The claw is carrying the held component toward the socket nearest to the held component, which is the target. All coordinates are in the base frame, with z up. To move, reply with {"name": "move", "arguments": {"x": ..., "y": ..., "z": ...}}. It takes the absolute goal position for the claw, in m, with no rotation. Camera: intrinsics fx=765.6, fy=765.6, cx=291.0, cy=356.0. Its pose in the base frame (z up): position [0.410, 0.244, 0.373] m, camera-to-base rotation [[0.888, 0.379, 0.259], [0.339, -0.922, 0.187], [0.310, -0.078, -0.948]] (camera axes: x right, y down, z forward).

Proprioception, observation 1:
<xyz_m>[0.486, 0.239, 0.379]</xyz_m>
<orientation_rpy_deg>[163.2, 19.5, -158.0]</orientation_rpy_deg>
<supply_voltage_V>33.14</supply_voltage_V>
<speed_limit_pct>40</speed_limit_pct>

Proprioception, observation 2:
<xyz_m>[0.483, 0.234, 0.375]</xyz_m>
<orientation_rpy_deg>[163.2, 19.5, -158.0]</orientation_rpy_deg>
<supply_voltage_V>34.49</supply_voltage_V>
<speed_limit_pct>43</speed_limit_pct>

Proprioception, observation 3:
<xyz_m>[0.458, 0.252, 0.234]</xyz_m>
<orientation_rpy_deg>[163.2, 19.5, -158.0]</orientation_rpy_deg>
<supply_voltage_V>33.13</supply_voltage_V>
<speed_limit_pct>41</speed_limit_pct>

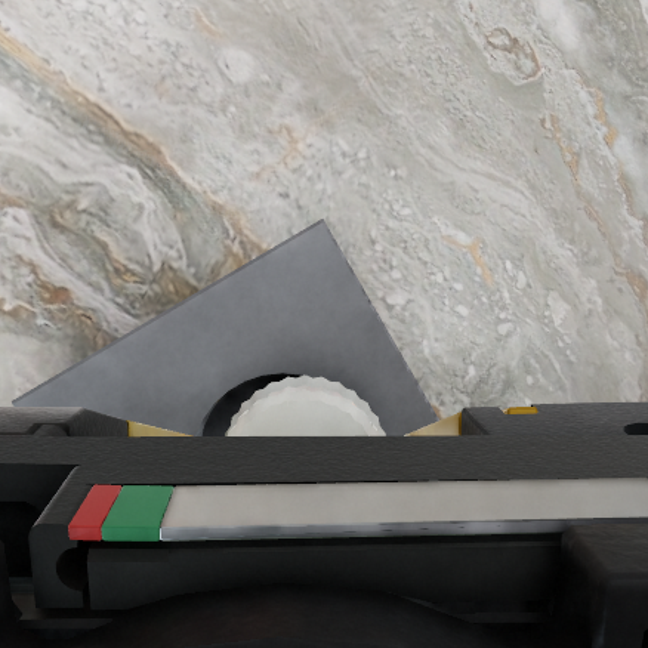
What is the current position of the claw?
[0.458, 0.252, 0.234]
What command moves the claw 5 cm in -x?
{"name": "move", "arguments": {"x": 0.408, "y": 0.252, "z": 0.234}}
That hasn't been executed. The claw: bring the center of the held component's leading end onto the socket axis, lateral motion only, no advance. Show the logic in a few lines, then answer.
Now at [0.458, 0.252, 0.234]
Move by [-0.003, -0.003, -0.002]
x: 0.458 - 0.003 = 0.455
y: 0.252 - 0.003 = 0.249
z: 0.234 - 0.002 = 0.232
Answer: {"name": "move", "arguments": {"x": 0.455, "y": 0.249, "z": 0.232}}
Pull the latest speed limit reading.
41%
